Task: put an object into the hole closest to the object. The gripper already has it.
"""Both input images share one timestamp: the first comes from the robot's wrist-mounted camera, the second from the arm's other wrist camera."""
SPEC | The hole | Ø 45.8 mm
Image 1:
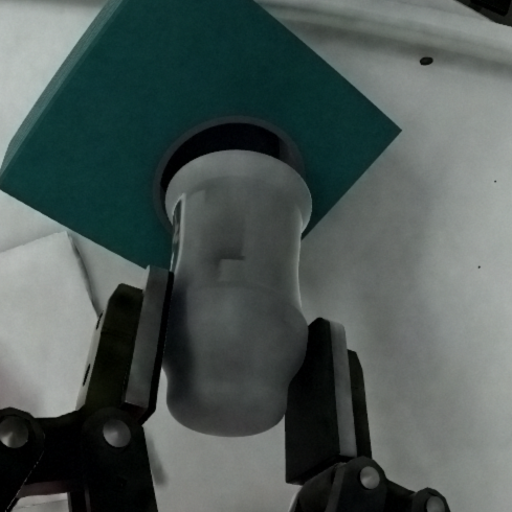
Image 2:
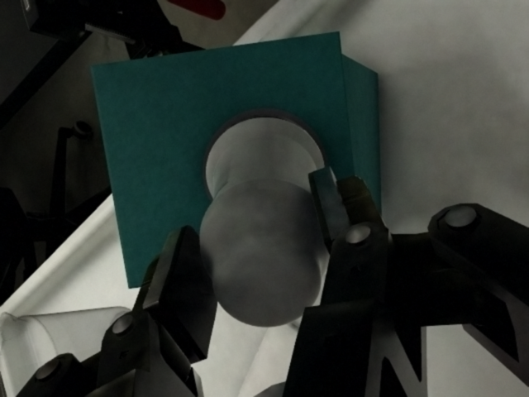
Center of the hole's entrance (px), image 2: (265, 171)
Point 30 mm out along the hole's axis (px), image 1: (252, 240)
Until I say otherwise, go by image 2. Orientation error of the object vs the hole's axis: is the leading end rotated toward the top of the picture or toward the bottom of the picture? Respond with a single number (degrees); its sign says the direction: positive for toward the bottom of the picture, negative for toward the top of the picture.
-21
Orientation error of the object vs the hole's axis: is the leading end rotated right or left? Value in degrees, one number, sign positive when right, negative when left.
-1
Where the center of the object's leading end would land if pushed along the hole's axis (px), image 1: (231, 188)
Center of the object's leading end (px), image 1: (238, 204)
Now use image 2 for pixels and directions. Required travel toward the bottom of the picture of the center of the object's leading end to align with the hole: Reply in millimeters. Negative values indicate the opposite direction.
0.3
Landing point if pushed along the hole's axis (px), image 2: (265, 171)
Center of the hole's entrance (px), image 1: (230, 188)
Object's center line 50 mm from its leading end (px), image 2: (266, 246)
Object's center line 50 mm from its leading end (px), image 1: (229, 346)
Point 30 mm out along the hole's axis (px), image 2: (264, 178)
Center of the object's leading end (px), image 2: (265, 173)
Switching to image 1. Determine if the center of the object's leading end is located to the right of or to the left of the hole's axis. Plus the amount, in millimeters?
Right, 0.4 mm
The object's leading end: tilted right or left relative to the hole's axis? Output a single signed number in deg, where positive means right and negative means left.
19
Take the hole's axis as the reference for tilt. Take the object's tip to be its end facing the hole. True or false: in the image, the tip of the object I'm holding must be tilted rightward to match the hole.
False
